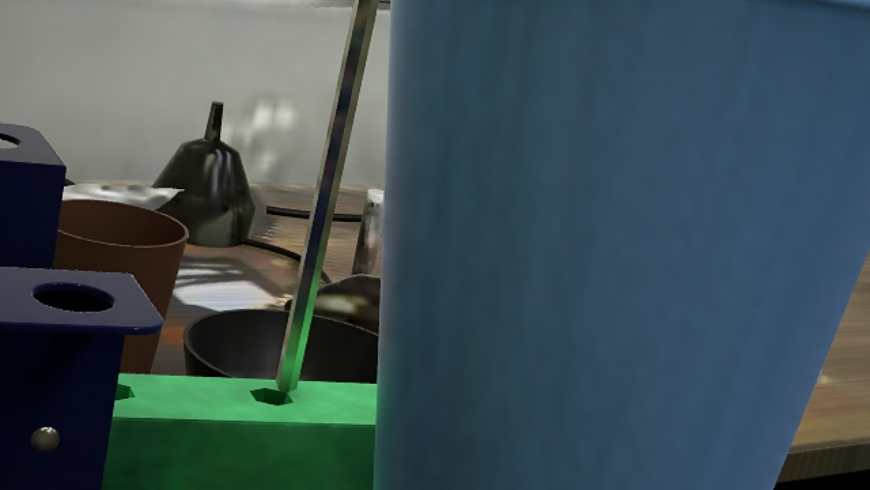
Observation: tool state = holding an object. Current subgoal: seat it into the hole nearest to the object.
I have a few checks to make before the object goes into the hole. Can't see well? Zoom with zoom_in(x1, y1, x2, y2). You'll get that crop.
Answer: zoom_in(170, 230, 380, 440)
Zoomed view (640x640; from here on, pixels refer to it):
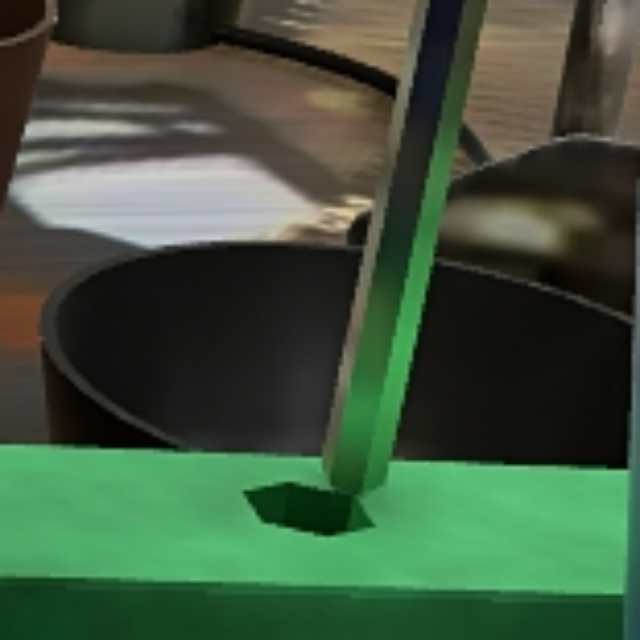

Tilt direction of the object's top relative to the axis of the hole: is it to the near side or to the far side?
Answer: Near side

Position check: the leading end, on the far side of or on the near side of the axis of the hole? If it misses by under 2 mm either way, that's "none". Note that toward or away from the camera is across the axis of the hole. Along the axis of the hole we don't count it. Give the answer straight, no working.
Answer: Far side

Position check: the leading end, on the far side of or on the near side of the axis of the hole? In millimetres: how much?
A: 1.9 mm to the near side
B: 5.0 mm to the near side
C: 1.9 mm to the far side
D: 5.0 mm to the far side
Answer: D

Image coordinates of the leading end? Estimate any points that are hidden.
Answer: (350, 484)

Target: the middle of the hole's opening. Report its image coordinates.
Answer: (308, 509)

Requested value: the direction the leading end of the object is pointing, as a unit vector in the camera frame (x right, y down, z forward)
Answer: [-0.20, 0.92, 0.33]

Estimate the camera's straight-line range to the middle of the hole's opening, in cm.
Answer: 33.9 cm

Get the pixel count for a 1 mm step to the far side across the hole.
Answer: 5.6

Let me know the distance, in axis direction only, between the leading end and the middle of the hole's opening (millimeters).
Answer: 0.3

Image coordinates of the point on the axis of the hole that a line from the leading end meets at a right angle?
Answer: (309, 505)

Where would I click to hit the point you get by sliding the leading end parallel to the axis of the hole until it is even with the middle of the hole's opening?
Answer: (350, 488)

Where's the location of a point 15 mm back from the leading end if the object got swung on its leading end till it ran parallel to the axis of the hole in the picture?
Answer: (388, 277)

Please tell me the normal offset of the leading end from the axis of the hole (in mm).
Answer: 5.6
